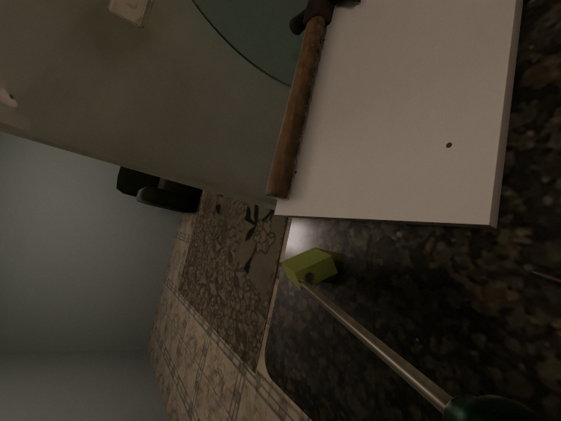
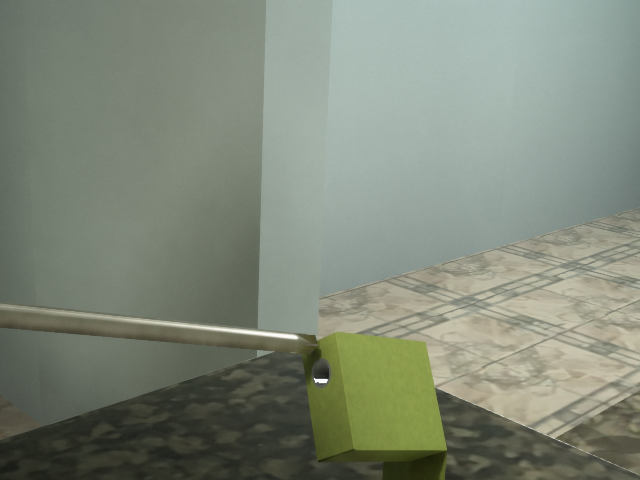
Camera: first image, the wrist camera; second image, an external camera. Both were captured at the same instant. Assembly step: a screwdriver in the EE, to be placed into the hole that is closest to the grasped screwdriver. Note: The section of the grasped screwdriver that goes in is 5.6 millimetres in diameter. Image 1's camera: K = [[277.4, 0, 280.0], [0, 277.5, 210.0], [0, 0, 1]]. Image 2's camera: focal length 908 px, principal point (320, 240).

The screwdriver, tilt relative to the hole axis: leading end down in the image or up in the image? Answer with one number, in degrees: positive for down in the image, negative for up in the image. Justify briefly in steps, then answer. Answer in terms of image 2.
Leading end at (315, 344)
50 mm back along its center line: (166, 330)
If it were straight, that would be at (165, 329)
The difference has a component of 0.7 px down in the image
At about 4.05 px/mm, that's 0.7 / 4.05 = 0.2 mm
Its tail end leans asin(0.2 / 50) = 0° that way
=> 0
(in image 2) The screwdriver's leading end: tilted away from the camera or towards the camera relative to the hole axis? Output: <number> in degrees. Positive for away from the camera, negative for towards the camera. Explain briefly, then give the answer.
If it were straight, the screwdriver would be seen about 49° from end-on
It's seen about 48° from end-on
Its tail end leans 49 - 48 = 1° towards the camera, so its leading end points away from the camera
=> 1
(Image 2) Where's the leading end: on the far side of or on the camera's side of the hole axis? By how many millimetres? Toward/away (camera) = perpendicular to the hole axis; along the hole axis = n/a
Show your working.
Image 2: leading end at (315, 344), hole at (321, 373)
Image 1: leading end at (300, 281), hole at (309, 277)
Let g be the gap along the axis, d the offset away from image 2's camera, and s the offset downward in image 2
s ≈ -7.8 mm
In image 2 it looks 2.2 mm out along the axis: 0.75 g + 0.67 d + 0.01 s = 2.2
In image 1 it looks 6.9 mm across the axis (down is positive): 0.78 d - 0.62 s = 6.9
Solving: g = 0.7 mm, d = 2.6 mm
=> far side, 2.6 mm
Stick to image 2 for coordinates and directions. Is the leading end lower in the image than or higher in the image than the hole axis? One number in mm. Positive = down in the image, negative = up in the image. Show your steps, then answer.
Leading end at (315, 344), hole at (321, 373)
Gap along the axis ≈ 0.8 mm
Pushed straight in, it lands at (317, 345)
Its miss has a component of 27.7 px up in the image
Scale that way ≈ 3.56 px/mm
Offset = 27.7 / 3.56 = 7.8 mm
=> -7.8
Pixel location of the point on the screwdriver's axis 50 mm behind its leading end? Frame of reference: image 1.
(328, 305)
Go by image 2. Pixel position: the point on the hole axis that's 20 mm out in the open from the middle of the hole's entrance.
(265, 369)
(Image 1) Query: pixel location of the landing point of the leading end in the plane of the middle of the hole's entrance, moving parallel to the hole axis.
(299, 281)
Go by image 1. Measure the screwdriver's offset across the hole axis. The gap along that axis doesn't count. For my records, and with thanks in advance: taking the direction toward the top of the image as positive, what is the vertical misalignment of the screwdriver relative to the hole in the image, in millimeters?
-2.6 mm
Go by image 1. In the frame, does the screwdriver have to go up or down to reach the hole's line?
It has to go up in the frame.
